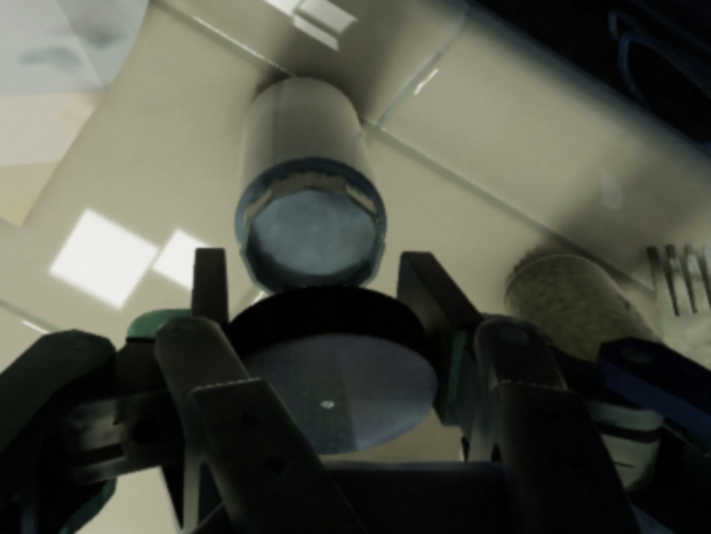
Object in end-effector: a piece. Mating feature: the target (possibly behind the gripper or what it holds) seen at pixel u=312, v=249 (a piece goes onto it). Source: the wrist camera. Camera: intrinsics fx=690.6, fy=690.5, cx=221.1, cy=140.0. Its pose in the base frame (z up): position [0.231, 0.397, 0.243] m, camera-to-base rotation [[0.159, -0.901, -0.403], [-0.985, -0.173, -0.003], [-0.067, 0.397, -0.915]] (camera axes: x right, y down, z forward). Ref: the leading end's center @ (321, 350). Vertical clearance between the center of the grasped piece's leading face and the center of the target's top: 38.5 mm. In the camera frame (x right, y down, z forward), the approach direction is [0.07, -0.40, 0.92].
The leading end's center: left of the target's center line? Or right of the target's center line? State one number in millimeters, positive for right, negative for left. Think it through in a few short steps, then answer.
Leading end at (321, 350), target at (312, 249)
Gap along the axis ≈ 38.5 mm
Pushed straight on, it lands at (311, 252)
Its miss has a component of 0.7 px left
Scale that way ≈ 3.8 px/mm
Offset = 0.7 / 3.8 = 0.2 mm
Answer: -0.2
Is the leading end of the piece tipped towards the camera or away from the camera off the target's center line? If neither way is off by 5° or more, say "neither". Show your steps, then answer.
If it were straight, the piece would be seen about 40° from end-on
It's seen about 56° from end-on
Its tail end leans 56 - 40 = 16° away from the camera, so its leading end points towards the camera
Answer: Towards
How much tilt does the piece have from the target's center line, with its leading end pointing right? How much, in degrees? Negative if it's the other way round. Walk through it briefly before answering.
Leading end at (321, 350)
10 mm back along its center line: (326, 392)
If it were straight, that would be at (324, 383)
The difference has a component of 1.5 px right
At about 4.98 px/mm, that's 1.5 / 4.98 = 0.3 mm
Its tail end leans asin(0.3 / 10) = 2° that way, so its leading end points left
Answer: -2
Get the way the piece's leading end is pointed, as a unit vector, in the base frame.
[0.25, 0.11, -0.96]
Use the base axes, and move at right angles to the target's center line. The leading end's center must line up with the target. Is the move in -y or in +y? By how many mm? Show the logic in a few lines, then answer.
Move right ≈ 0.2 mm, along [0.29, -0.96, 0.00]
Move away from the camera ≈ -0.8 mm, along [-0.96, -0.29, 0.00]
y: 0.2 × -0.96 + -0.8 × -0.29 = 0.0 mm
Answer: 0.0 mm
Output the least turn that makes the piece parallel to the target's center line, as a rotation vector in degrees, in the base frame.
[-6, 14, 0]
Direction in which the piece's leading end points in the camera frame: [0.00, -0.63, 0.78]
